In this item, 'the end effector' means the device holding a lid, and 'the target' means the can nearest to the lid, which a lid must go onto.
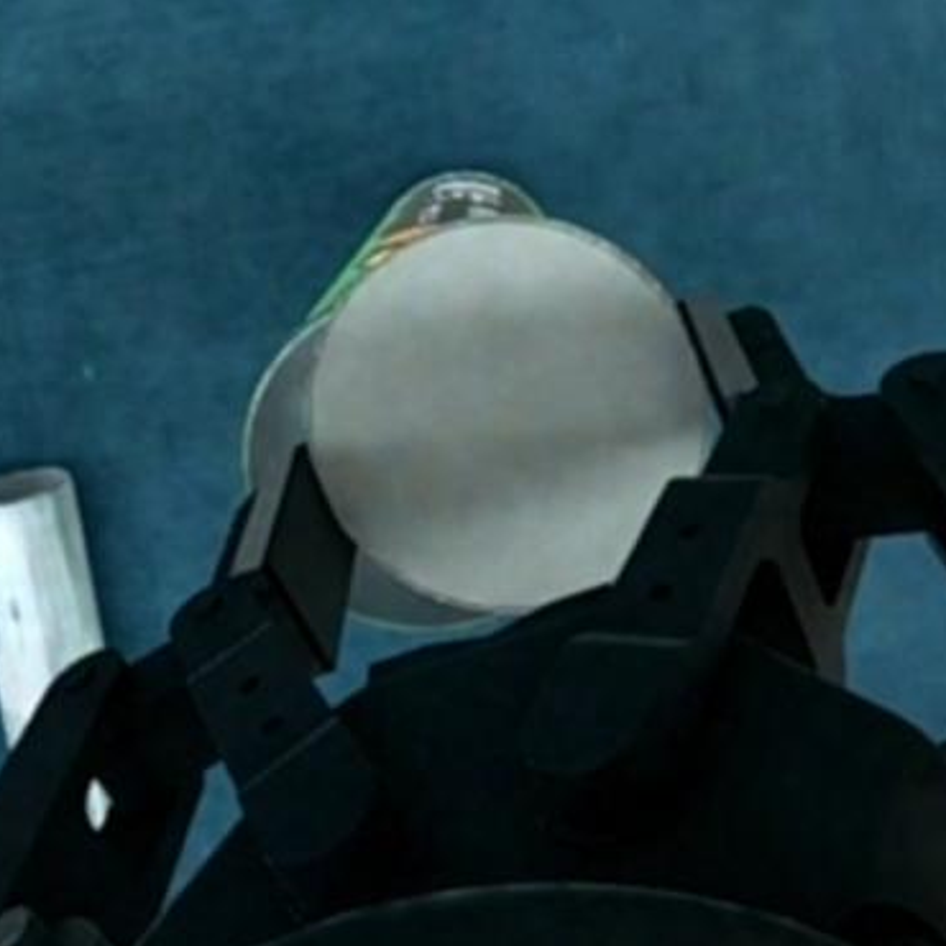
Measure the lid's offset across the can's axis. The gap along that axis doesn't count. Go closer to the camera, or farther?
Farther.
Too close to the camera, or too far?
Too close.
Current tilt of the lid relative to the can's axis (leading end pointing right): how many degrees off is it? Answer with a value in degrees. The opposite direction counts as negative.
5
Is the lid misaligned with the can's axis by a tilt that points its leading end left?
no
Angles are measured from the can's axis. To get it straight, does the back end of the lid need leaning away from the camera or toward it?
Away from the camera
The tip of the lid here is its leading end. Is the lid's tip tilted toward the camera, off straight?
No.
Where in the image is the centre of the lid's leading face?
[507, 410]
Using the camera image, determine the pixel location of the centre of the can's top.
[422, 465]
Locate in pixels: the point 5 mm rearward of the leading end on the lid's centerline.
[505, 418]
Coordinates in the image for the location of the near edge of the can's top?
[442, 286]
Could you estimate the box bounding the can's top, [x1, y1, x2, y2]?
[238, 286, 605, 633]
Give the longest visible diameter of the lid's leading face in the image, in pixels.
394 px
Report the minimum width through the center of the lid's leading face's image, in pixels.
379 px
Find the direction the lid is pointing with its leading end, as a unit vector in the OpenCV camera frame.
[0.08, -0.14, 0.99]
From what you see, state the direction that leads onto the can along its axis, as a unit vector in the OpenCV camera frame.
[0.00, -0.20, 0.98]
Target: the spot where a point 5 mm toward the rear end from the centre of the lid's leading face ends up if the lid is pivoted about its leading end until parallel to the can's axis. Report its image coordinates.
[507, 419]
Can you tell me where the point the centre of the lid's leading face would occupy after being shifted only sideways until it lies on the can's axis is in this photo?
[420, 477]
